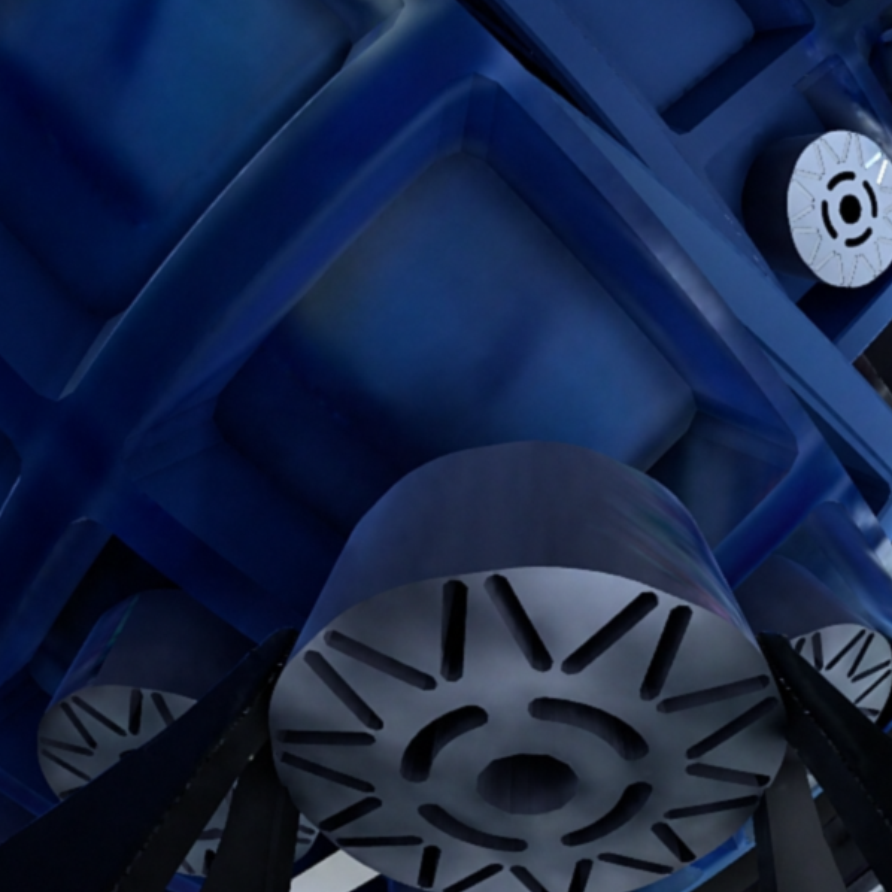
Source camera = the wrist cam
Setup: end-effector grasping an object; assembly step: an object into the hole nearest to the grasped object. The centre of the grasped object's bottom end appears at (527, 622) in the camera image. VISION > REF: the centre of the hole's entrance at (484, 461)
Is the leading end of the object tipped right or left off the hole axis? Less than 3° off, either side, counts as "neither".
right
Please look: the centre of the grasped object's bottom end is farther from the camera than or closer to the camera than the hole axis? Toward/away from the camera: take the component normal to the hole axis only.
farther
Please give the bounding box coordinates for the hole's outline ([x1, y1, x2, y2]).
[108, 56, 808, 740]
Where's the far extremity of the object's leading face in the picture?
(576, 747)
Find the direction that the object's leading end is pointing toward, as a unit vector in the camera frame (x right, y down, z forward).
[0.00, -0.30, 0.95]
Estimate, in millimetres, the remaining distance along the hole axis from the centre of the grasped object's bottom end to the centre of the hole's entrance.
12.3 mm
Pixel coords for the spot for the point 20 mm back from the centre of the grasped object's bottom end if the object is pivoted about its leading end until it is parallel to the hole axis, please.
(552, 689)
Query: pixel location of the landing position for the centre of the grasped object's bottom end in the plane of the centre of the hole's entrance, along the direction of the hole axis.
(515, 589)
